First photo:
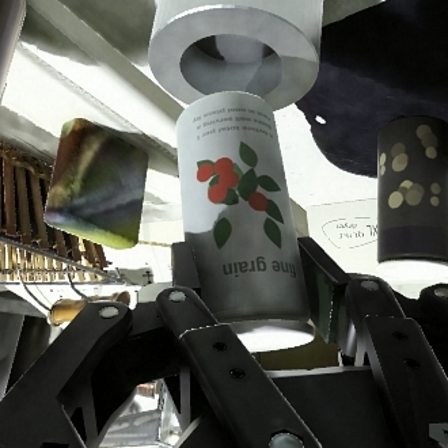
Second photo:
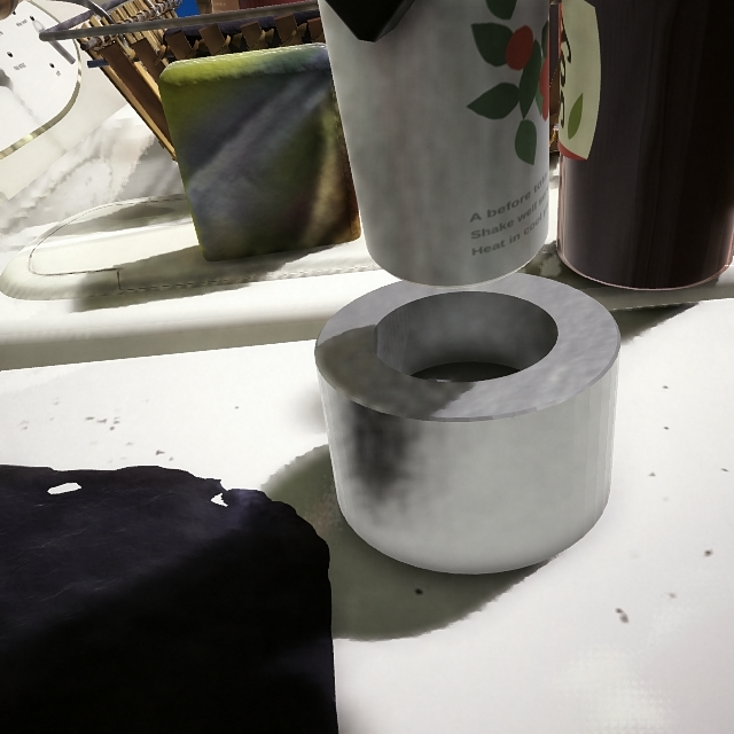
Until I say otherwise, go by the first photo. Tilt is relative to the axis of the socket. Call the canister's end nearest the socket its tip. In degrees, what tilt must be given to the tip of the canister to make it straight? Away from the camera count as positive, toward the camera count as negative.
-5°
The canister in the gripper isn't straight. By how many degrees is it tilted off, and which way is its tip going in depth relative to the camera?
5°, tip away from the camera
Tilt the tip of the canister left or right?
Right
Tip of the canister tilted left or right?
Left
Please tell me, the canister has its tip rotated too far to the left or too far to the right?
Too far to the left.
